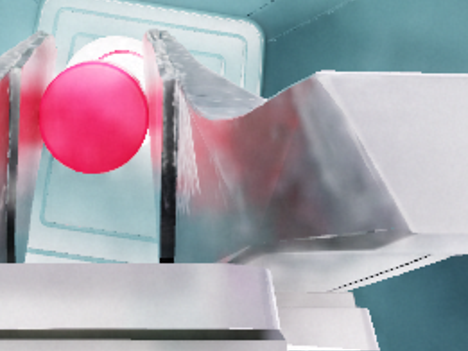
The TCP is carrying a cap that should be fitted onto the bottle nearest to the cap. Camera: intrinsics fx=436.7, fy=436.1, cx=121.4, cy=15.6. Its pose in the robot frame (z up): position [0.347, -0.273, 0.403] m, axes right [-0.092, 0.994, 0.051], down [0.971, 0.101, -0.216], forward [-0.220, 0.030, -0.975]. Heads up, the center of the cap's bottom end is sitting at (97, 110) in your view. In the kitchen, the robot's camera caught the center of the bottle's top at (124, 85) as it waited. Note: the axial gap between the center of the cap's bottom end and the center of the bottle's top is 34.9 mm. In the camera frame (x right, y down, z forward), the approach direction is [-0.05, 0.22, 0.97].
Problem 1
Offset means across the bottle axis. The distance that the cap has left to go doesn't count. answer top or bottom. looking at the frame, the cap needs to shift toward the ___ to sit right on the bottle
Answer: top

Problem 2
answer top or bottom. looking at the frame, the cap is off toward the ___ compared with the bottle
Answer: bottom

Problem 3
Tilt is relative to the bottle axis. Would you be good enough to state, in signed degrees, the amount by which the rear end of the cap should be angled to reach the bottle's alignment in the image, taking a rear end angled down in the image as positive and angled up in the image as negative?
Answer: -8.3°

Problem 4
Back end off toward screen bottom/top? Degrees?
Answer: Toward screen bottom, 8.3°

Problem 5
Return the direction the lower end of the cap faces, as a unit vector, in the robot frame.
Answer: [-0.15, 0.07, -0.99]

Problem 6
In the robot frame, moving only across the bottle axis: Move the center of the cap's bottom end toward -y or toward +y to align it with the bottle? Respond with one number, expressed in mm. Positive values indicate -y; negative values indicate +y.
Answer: -9.2

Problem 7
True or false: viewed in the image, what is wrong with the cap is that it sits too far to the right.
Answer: False

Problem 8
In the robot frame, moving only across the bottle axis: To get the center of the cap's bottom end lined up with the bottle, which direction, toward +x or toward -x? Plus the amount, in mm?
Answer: -x, 10.9 mm

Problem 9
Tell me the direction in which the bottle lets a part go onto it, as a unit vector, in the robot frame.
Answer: [0.00, 0.00, -1.00]

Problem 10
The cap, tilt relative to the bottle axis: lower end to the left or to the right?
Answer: Right

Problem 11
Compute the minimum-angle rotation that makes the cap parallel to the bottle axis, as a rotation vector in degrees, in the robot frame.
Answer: [-4, -9, 0]

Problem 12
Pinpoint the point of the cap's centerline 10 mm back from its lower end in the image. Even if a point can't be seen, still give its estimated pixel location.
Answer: (94, 116)

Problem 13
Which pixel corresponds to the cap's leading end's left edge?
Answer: (45, 110)

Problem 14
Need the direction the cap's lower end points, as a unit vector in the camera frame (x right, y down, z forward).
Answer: [0.03, 0.07, 1.00]

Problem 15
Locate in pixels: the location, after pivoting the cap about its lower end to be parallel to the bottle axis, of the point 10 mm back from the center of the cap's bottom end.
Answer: (97, 110)

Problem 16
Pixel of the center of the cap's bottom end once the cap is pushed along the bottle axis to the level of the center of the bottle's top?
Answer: (97, 111)
